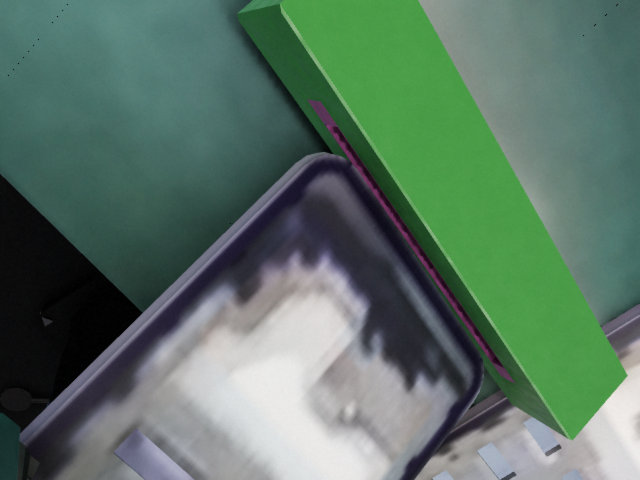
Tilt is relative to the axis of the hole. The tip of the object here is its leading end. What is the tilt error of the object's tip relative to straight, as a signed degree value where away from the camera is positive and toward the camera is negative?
+7°

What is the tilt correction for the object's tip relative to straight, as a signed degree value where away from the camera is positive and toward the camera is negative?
-7°

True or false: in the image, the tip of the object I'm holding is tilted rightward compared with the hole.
False
